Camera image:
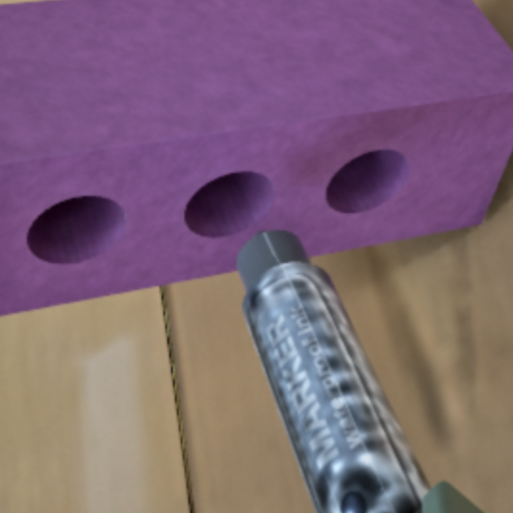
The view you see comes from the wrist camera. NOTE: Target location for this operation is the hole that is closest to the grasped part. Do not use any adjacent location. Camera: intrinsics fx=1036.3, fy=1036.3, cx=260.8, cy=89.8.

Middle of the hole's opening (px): (230, 205)
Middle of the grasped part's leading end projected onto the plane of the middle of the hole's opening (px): (244, 199)
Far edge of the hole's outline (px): (241, 231)

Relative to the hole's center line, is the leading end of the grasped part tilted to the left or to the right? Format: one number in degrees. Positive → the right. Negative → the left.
0.8

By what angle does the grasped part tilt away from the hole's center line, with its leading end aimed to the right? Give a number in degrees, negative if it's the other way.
0.8
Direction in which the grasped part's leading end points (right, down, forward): [-0.28, -0.55, 0.79]
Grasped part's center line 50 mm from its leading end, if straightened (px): (350, 437)

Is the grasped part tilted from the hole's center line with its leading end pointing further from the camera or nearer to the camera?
Further

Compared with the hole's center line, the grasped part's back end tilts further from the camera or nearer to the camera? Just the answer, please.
Nearer
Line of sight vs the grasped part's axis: 45.2°
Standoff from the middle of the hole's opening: 10.2 mm
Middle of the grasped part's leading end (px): (260, 233)
